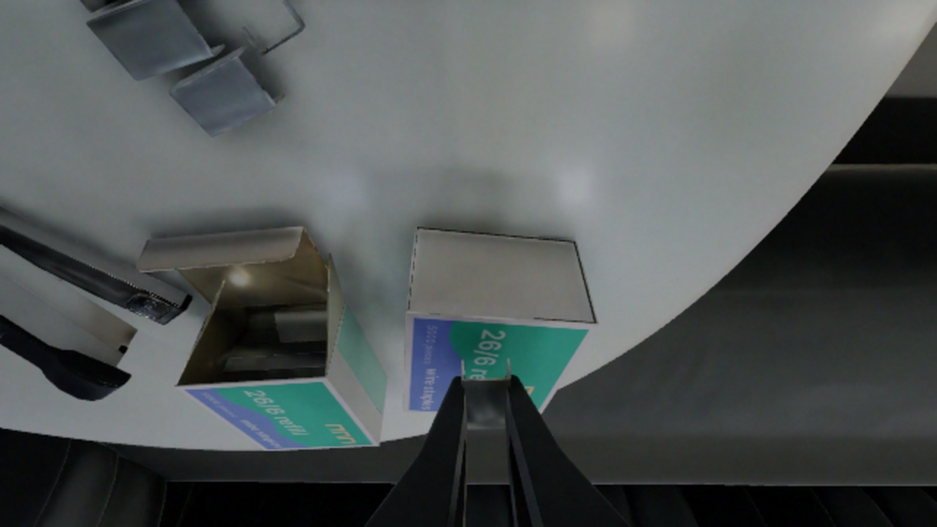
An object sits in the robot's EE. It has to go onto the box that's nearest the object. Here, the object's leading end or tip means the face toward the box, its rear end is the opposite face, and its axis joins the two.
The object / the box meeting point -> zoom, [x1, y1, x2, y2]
[340, 90, 750, 500]
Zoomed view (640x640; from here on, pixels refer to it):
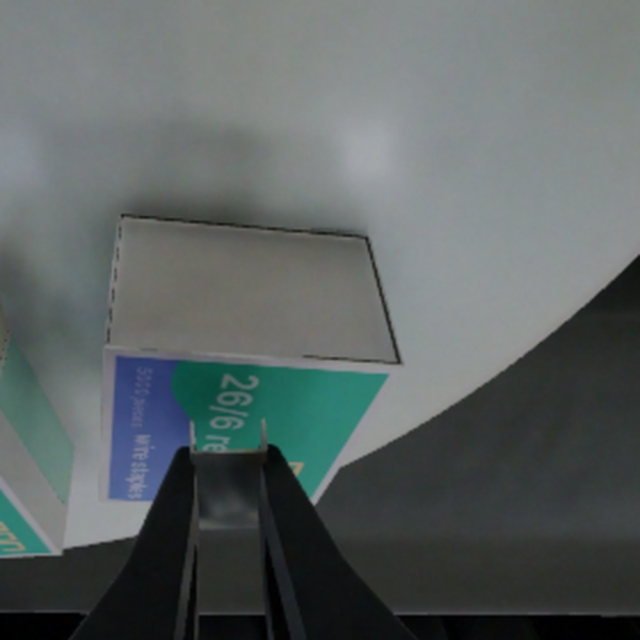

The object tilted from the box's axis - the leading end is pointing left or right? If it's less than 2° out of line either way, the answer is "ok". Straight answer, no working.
ok

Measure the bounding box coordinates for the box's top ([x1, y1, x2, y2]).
[97, 346, 408, 512]

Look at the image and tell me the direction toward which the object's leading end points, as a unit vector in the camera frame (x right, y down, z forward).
[-0.01, -0.72, 0.70]

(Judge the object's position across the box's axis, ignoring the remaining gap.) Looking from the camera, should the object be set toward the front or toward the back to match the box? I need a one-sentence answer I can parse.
It should be set toward the back.

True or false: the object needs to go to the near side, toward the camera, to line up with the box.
False

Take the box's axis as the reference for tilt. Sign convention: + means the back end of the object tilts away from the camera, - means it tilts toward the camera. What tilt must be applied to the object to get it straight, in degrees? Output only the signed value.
+2

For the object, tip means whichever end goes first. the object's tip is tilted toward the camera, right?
no

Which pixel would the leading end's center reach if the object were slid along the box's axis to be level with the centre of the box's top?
(225, 411)

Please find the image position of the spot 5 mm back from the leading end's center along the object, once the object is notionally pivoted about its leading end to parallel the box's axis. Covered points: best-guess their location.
(228, 489)

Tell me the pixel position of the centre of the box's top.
(228, 446)

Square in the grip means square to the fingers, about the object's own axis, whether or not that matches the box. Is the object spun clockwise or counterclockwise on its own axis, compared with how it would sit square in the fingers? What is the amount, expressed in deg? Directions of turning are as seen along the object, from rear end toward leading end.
0°

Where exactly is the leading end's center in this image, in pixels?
(227, 462)

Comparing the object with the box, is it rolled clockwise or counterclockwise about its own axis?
Counterclockwise

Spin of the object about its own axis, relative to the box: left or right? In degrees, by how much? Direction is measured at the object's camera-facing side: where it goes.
9° left

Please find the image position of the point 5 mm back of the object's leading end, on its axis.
(228, 489)

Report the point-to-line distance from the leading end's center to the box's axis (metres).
0.0144
